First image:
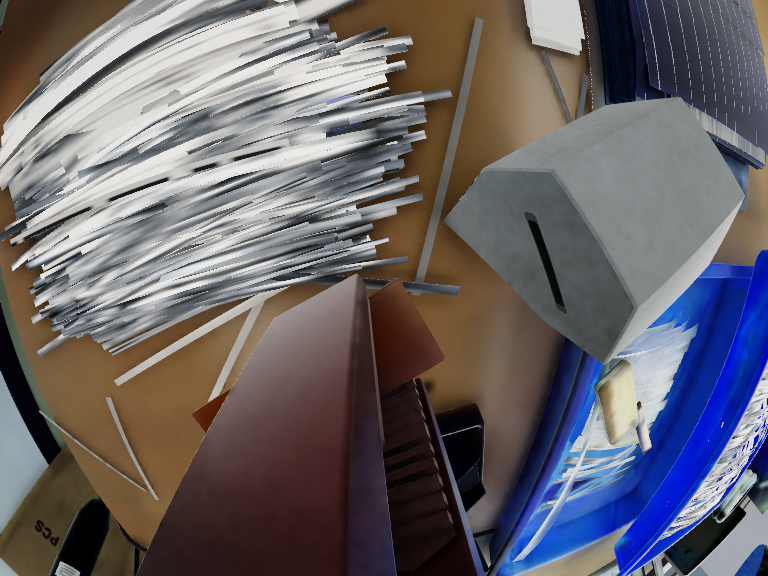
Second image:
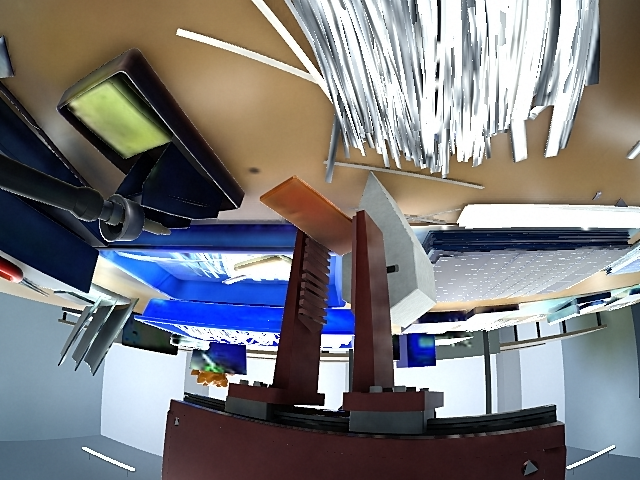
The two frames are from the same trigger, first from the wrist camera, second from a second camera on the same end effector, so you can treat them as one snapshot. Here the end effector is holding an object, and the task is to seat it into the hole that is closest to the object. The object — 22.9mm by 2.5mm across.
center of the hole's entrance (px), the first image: (547, 265)
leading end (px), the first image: (423, 318)
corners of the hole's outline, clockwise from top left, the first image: (527, 219), (536, 222), (564, 308), (555, 302)
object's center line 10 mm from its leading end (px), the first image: (386, 341)
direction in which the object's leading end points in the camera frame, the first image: [0.85, -0.52, -0.01]
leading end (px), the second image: (358, 247)
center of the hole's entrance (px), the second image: (376, 271)
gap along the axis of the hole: 32.2 mm
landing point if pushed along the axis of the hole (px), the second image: (381, 264)
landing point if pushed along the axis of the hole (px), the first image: (534, 249)
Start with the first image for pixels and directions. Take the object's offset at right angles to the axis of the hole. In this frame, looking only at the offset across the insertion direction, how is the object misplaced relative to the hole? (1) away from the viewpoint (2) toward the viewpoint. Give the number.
1
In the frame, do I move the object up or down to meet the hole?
down
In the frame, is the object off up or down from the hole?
up
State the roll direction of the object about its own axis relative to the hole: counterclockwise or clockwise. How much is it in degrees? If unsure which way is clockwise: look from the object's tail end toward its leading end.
counterclockwise, 10°
